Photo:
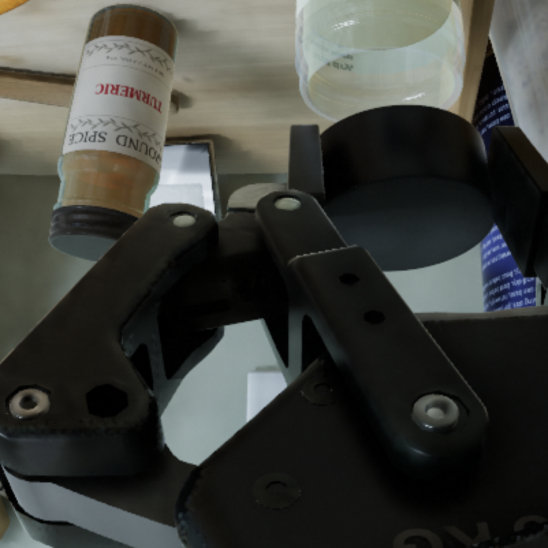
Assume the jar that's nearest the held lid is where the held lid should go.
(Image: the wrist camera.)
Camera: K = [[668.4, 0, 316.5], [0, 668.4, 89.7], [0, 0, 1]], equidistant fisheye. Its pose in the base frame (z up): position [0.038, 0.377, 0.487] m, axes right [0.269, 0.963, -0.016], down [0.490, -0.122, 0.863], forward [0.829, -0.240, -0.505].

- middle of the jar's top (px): (381, 91)
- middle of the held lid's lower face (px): (395, 162)
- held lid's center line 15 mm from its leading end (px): (400, 209)
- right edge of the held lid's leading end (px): (484, 154)
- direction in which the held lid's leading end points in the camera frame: [-0.02, -0.74, 0.67]
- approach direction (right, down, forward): [0.02, -0.86, 0.50]
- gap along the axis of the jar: 15.7 mm
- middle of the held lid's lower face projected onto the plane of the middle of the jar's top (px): (393, 112)
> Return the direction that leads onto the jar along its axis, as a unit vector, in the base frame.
[0.00, 0.00, -1.00]
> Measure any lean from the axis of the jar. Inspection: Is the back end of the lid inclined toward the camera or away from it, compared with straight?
The back end is inclined 11° toward the camera.
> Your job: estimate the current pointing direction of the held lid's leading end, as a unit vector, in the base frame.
[0.19, -0.09, -0.98]
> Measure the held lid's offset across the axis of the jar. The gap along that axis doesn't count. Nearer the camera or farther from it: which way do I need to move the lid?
Nearer the camera.
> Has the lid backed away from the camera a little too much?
Yes
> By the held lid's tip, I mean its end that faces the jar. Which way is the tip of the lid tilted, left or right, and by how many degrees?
Left, 4 degrees
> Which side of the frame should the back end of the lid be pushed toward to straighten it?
Left
